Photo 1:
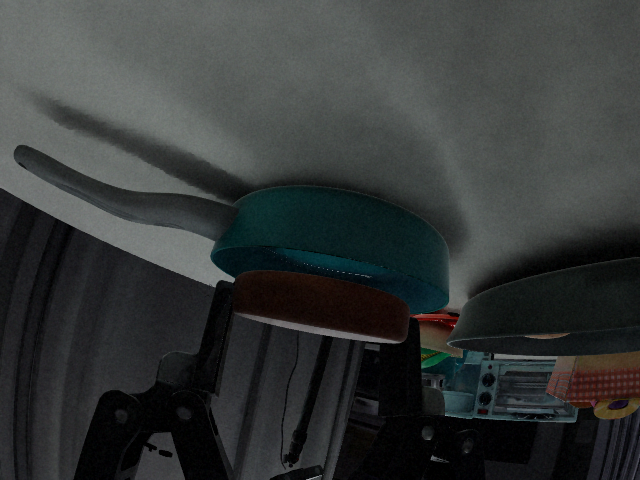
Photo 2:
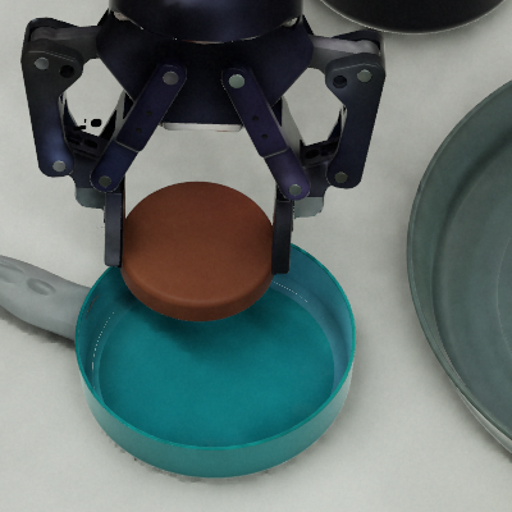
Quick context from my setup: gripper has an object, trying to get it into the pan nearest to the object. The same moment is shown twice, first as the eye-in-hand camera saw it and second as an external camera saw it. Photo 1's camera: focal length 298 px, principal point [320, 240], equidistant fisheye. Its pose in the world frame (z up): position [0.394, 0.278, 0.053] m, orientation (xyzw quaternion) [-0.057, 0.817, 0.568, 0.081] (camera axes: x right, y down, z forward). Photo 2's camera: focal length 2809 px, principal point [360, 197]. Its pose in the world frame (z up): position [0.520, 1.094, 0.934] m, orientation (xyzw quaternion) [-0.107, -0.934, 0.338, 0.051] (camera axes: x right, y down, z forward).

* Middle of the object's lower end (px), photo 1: [324, 294]
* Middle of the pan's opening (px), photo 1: [326, 290]
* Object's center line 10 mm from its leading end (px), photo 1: [319, 321]
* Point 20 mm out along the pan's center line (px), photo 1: [318, 331]
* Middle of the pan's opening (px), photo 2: [215, 334]
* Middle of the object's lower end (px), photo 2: [198, 260]
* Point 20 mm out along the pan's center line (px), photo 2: [214, 304]
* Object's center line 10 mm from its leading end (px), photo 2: [198, 245]
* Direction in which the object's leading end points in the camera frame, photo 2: [-0.05, 0.64, 0.77]
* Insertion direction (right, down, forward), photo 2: [-0.02, 0.64, 0.77]
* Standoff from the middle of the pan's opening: 8.1 mm
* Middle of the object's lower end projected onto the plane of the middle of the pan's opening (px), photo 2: [199, 273]
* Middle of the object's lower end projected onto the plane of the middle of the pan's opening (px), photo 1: [328, 274]
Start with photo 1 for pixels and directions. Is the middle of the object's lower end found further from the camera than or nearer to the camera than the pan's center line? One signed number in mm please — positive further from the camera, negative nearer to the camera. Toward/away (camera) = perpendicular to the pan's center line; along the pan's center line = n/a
-32.5
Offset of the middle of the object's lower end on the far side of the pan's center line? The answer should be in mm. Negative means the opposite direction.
-32.5
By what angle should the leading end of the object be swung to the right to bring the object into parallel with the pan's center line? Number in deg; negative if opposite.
+1
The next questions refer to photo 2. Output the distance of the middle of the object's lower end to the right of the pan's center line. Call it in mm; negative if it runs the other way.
-6.0
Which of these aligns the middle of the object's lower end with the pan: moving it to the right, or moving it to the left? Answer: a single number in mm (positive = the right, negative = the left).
+6.0
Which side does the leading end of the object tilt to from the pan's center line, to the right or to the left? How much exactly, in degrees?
Left, 1°
